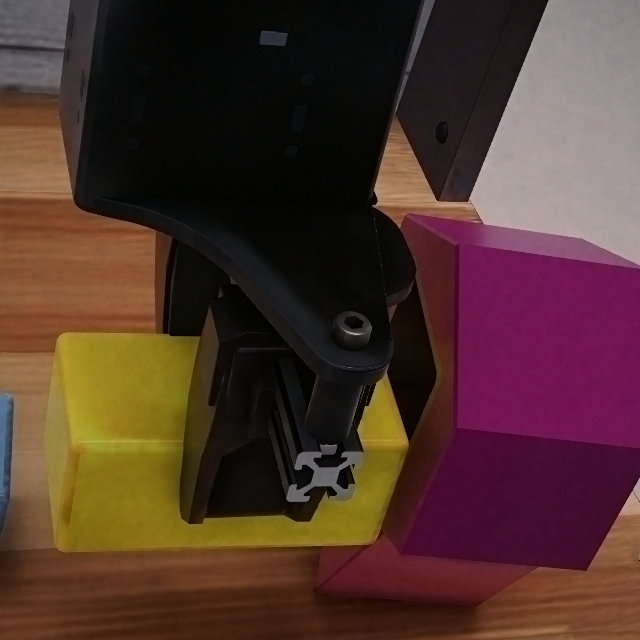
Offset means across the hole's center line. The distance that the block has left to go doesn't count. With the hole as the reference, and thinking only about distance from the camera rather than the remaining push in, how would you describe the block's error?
Closer to the camera than the target

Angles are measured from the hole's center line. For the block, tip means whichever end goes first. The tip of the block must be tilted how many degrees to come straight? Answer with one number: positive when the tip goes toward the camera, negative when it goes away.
+2°

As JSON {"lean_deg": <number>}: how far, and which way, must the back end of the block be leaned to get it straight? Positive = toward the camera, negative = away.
{"lean_deg": -2}

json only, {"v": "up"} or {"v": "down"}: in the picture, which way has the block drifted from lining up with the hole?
{"v": "down"}

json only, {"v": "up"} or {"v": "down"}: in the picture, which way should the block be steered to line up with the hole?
{"v": "up"}

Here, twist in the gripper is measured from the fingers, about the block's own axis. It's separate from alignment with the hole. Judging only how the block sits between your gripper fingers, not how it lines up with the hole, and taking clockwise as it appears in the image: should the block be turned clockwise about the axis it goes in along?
No

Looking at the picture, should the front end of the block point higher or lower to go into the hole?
lower

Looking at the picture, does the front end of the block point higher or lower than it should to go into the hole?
higher
